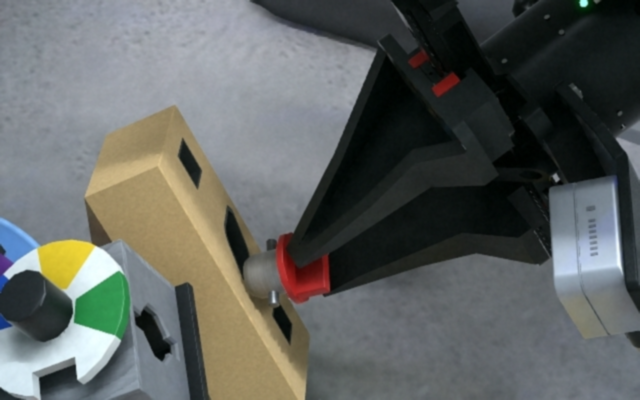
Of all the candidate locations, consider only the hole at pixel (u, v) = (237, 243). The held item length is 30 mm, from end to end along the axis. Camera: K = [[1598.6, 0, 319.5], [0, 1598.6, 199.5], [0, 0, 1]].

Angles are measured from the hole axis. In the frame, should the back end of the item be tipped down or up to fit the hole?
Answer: up
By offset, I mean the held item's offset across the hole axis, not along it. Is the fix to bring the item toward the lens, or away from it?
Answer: Away from the lens, 7 mm.
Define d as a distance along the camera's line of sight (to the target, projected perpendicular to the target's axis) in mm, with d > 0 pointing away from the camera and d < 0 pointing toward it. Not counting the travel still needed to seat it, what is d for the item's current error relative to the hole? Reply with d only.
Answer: -7
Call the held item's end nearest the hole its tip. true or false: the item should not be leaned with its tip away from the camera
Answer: true
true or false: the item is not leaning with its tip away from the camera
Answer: false
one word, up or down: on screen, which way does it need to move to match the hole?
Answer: up
